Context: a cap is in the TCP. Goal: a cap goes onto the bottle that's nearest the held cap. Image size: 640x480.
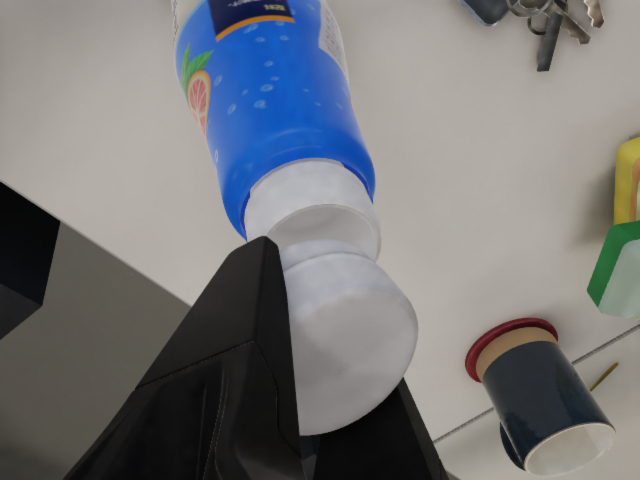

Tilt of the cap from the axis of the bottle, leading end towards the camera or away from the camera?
Away
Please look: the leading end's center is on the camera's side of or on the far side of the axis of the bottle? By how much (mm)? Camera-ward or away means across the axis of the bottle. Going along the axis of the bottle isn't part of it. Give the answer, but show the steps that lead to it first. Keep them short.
Leading end at (302, 313), bottle at (319, 253)
Gap along the axis ≈ 15.9 mm
Pushed straight on, it lands at (291, 268)
Its miss has a component of 6.9 px away from the camera
Scale that way ≈ 2.89 px/mm
Offset = 6.9 / 2.89 = 2.4 mm
=> Far side, 2.4 mm
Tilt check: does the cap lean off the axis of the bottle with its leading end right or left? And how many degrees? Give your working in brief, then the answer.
Leading end at (302, 313)
20 mm back along its center line: (342, 366)
If it were straight, that would be at (319, 381)
The difference has a component of 26.6 px right
At about 4.77 px/mm, that's 26.6 / 4.77 = 5.6 mm
Its back end leans asin(5.6 / 20) = 16° that way, so its leading end points left
=> Left, 16°
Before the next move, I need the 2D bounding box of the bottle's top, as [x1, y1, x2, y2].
[255, 201, 381, 299]
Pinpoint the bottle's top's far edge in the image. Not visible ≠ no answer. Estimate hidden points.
(330, 296)
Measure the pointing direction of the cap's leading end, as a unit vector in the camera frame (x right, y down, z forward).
[-0.44, -0.47, 0.76]
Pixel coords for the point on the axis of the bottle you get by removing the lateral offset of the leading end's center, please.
(332, 297)
